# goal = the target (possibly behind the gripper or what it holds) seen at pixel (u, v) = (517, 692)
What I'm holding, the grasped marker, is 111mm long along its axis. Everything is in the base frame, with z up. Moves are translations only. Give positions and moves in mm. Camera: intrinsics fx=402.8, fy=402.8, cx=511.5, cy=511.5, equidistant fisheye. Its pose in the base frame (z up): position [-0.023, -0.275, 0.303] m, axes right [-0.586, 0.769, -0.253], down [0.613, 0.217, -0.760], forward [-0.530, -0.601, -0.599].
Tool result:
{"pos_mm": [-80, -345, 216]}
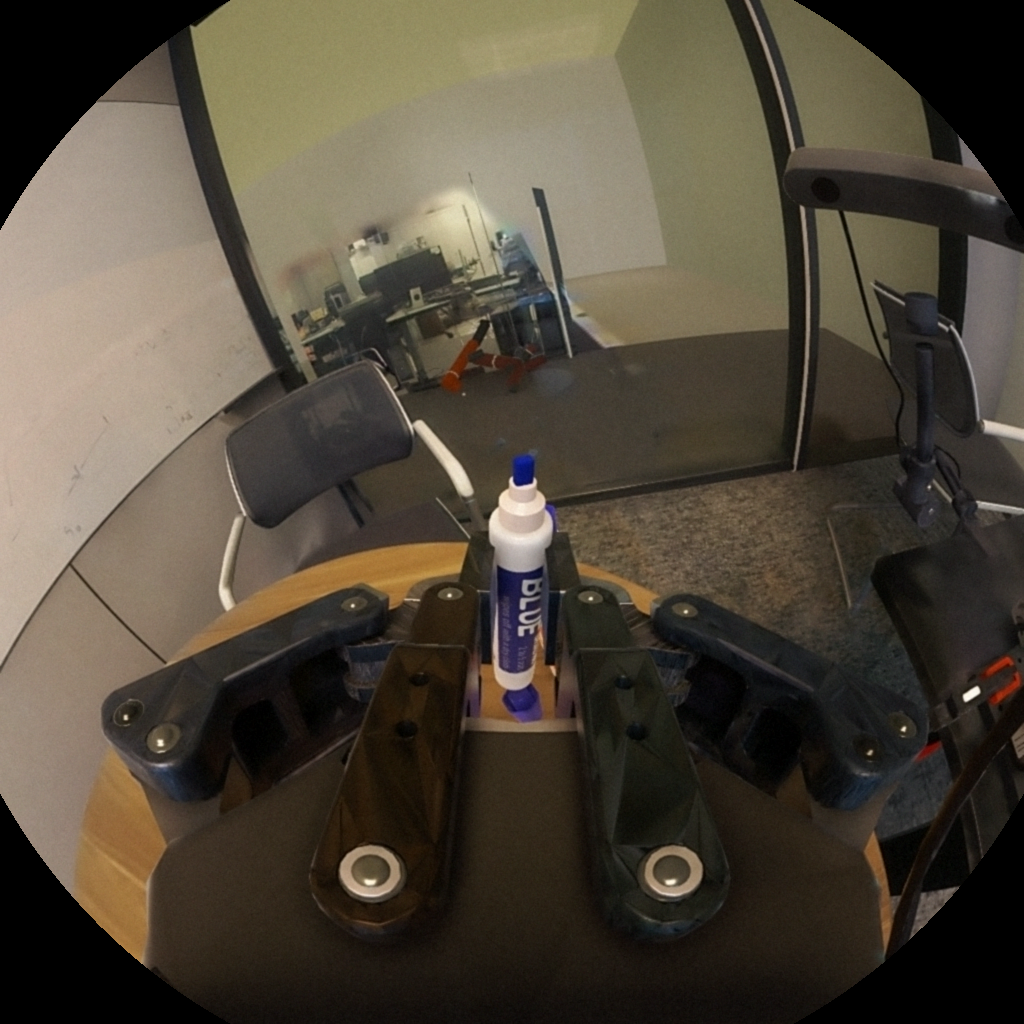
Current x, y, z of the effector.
[-80, -345, 216]
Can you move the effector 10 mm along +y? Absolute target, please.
[-80, -335, 216]
